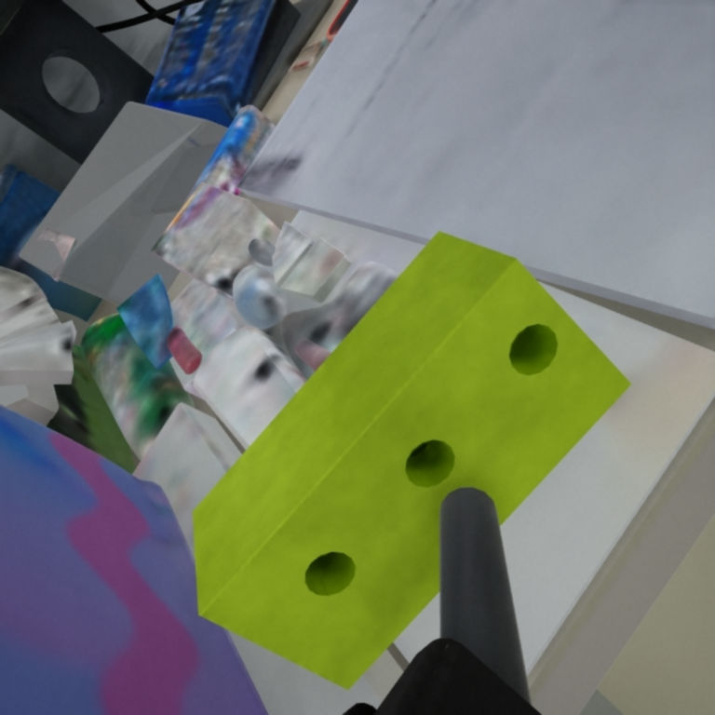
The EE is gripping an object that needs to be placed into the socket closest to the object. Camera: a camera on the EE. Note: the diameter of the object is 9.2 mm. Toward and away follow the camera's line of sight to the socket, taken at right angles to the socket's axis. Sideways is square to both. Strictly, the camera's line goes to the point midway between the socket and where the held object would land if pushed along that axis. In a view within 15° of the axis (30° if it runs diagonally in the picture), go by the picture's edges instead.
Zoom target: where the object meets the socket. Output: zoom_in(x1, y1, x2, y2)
zoom_in(360, 340, 710, 690)
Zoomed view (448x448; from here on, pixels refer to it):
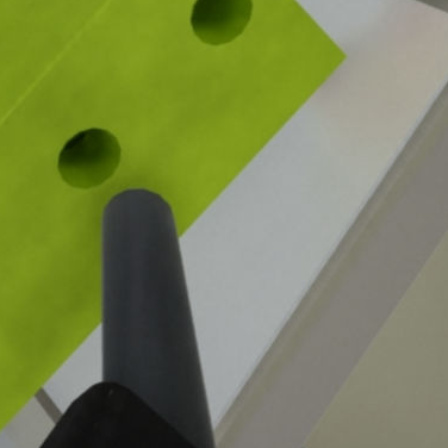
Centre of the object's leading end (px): (137, 217)
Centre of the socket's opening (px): (89, 158)
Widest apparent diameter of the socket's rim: 68 px
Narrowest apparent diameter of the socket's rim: 55 px
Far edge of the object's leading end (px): (156, 245)
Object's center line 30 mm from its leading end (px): (152, 383)
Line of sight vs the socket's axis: 36.8°
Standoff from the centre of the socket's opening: 16 mm
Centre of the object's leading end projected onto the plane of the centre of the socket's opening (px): (90, 158)

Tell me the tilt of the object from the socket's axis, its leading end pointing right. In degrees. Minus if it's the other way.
16.1

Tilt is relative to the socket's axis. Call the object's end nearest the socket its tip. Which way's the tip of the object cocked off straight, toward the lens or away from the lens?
Away
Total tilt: 23.3°
